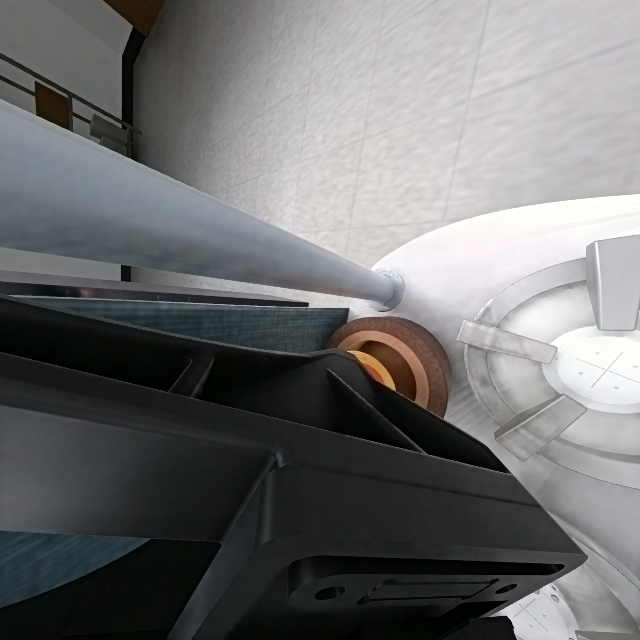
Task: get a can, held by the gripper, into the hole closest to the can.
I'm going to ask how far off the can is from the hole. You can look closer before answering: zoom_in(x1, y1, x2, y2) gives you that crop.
zoom_in(280, 310, 450, 480)
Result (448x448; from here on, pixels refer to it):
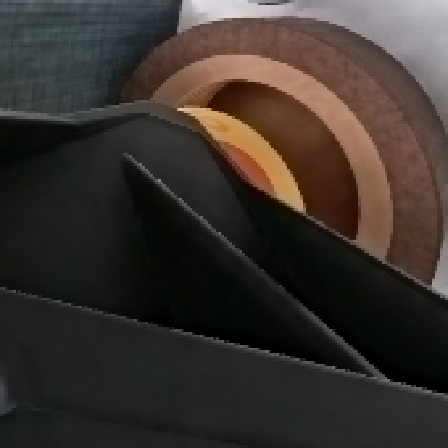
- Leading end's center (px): (199, 216)
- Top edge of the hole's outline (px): (243, 80)
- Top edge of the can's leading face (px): (203, 107)
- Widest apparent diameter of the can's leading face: 236 px
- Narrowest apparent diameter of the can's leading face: 184 px
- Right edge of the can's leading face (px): (309, 246)
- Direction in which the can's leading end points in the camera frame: [0.62, 0.04, 0.78]
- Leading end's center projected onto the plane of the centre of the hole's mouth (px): (234, 192)

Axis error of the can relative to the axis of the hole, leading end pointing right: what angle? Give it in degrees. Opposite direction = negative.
+2

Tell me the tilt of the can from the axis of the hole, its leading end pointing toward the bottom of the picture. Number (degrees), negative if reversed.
+4

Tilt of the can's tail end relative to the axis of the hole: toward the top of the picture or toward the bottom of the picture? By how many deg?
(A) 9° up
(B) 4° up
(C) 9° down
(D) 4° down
B

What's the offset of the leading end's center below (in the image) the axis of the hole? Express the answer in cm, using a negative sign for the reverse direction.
+0.19

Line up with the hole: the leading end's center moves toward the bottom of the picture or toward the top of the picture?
Up
